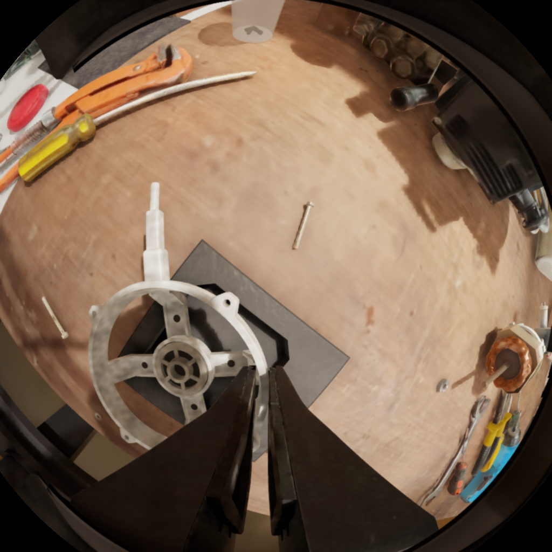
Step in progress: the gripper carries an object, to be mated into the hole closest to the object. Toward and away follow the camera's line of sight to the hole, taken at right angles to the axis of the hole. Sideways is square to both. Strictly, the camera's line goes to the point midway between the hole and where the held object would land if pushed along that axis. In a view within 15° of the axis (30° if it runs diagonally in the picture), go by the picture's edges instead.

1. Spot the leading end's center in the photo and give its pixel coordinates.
(186, 363)
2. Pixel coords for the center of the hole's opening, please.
(214, 359)
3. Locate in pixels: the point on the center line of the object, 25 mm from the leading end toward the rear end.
(167, 381)
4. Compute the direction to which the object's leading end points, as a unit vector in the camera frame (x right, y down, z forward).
[-0.02, 0.03, 1.00]
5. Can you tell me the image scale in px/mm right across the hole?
1.8
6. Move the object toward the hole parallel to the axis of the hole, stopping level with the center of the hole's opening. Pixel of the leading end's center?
(188, 359)
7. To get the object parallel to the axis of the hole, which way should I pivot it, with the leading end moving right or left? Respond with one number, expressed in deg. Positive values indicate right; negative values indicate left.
-8
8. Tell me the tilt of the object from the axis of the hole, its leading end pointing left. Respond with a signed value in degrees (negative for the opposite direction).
-8
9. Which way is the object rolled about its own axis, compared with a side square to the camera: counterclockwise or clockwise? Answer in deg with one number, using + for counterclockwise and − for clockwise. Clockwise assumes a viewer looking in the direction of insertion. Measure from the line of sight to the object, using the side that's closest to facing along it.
7
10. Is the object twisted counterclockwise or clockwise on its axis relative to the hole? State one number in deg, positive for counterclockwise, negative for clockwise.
0
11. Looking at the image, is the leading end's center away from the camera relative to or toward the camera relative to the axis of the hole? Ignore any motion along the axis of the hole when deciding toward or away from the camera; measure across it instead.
away
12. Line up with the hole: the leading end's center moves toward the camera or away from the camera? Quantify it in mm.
toward, 6.2 mm
